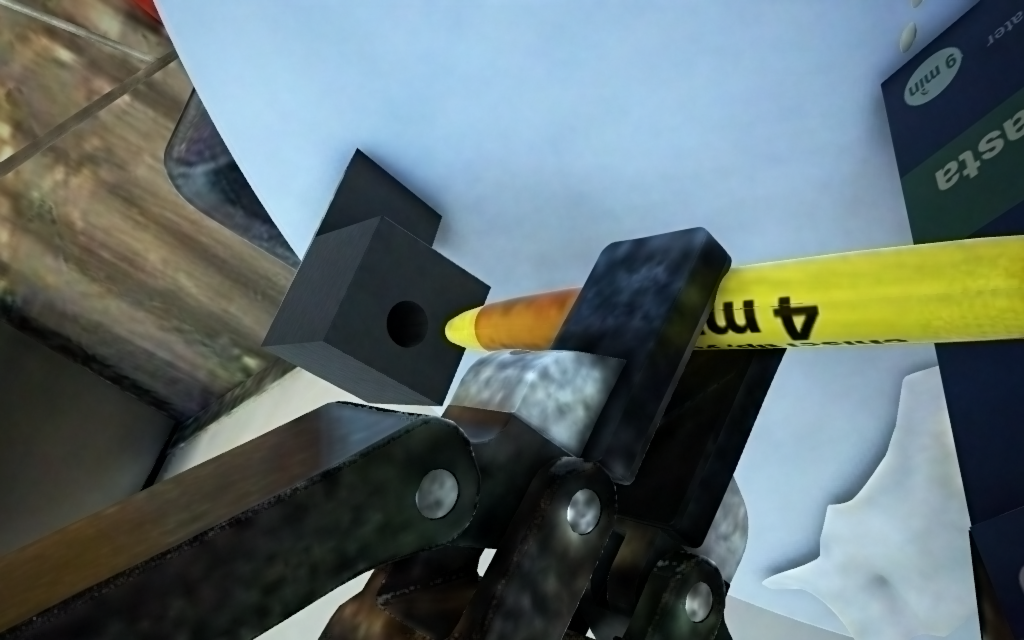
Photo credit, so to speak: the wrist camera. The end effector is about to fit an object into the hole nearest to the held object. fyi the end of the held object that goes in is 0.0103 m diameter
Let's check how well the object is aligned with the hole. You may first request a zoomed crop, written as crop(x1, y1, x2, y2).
crop(320, 240, 550, 470)
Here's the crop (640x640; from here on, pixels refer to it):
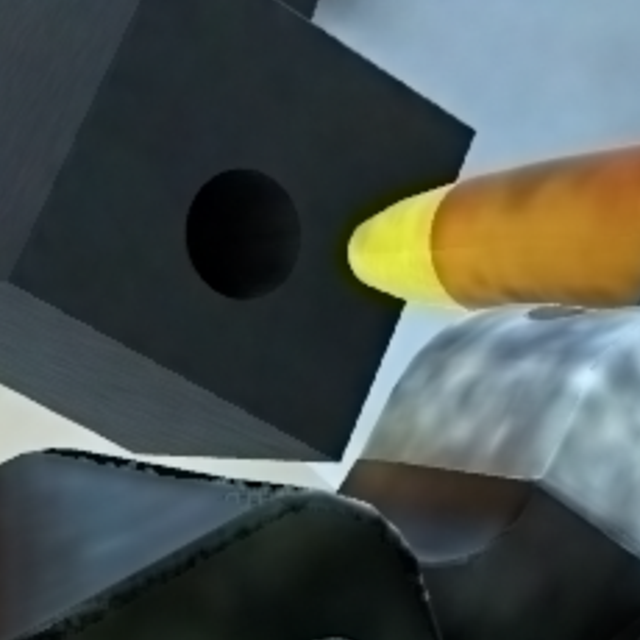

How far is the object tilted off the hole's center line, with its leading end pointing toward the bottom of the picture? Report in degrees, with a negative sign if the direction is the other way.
0

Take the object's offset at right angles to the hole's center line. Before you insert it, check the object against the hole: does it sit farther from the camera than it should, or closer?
Closer

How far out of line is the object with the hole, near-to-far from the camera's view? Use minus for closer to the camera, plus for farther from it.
-2 mm
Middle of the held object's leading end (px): (373, 253)
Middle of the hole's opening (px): (244, 234)
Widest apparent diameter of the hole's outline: 131 px
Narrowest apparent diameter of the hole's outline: 114 px
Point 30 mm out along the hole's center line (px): (442, 212)
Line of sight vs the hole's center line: 29°
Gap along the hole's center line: 23 mm
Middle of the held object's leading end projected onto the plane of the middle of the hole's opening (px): (226, 266)
